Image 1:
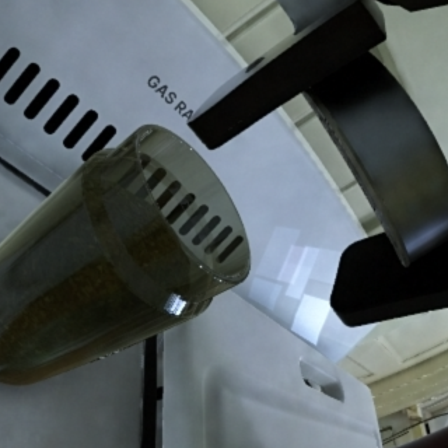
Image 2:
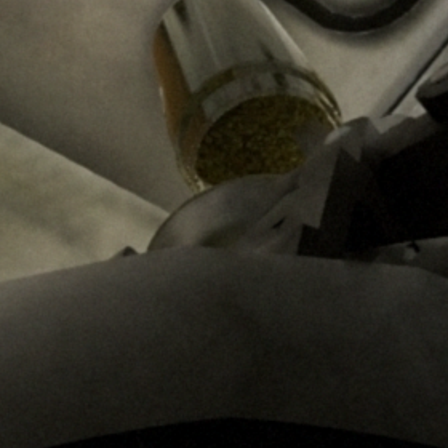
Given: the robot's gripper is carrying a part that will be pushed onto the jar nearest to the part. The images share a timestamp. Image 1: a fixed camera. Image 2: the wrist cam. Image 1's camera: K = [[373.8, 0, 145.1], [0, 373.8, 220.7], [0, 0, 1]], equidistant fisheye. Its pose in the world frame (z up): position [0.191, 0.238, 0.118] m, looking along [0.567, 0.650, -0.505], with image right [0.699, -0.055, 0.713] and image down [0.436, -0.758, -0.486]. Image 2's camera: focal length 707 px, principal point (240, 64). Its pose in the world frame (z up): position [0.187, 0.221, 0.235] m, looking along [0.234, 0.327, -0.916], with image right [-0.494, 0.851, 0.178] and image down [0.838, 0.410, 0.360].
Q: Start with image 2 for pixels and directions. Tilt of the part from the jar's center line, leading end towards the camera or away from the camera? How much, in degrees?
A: Towards, 0.7 degrees
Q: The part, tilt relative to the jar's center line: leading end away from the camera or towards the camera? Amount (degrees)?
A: Towards, 0.7 degrees
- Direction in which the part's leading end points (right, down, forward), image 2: [-0.18, -0.37, 0.91]
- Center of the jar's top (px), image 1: (200, 198)
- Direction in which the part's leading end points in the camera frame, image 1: [-0.72, 0.49, 0.49]
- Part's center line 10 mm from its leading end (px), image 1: (390, 142)
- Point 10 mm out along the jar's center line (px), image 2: (280, 185)
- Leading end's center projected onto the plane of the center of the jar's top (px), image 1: (232, 239)
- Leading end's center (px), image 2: (253, 270)
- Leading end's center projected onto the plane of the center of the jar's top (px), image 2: (228, 190)
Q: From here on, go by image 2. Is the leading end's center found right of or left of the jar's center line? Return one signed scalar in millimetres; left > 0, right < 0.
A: 12
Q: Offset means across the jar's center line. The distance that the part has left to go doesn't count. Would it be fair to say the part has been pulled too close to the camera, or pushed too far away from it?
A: pushed
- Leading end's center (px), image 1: (351, 167)
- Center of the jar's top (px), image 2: (270, 163)
